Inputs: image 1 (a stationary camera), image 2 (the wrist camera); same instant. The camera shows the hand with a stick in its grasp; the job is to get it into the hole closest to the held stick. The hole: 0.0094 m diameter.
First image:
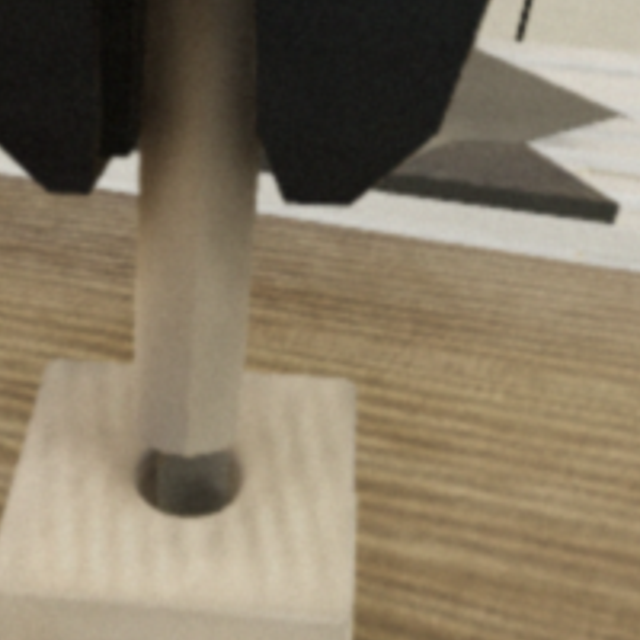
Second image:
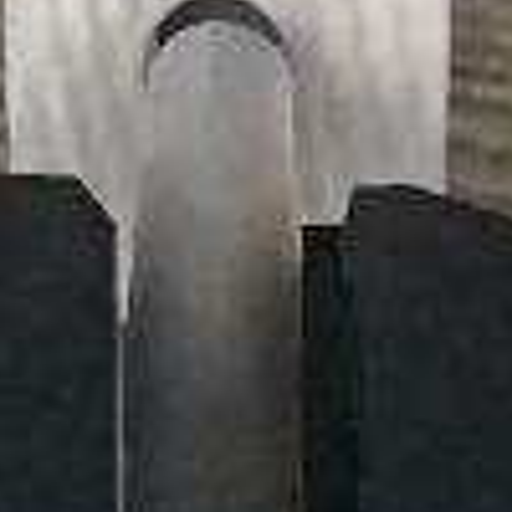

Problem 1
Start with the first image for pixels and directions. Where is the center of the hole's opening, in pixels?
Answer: (188, 473)
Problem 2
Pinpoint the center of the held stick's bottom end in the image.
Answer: (185, 432)
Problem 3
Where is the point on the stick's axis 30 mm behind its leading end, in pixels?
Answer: (203, 73)
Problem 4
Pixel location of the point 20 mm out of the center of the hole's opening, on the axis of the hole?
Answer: (191, 299)
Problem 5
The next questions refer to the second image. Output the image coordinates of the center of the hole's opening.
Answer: (216, 65)
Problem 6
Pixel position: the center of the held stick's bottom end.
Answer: (219, 80)
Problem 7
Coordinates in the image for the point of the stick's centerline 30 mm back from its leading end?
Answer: (211, 386)
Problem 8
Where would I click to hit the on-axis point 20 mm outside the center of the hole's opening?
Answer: (209, 142)
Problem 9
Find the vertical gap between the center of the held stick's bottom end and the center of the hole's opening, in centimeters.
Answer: 0.5 cm
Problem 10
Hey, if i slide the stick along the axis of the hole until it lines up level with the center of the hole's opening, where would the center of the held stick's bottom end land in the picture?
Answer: (221, 62)
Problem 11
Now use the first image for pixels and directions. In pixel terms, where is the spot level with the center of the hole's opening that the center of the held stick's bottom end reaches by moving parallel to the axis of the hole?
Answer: (184, 474)
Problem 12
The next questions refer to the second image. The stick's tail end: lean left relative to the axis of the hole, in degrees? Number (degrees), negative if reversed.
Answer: 0
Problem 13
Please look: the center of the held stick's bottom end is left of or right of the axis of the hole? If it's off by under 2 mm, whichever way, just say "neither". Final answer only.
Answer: neither
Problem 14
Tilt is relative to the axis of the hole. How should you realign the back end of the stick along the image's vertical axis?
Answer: Tilt it up
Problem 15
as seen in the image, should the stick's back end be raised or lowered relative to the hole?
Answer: it should be raised.
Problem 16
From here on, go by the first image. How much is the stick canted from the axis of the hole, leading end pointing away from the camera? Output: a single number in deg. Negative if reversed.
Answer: -18
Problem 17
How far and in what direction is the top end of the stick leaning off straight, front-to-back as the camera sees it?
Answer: 18° away from the camera
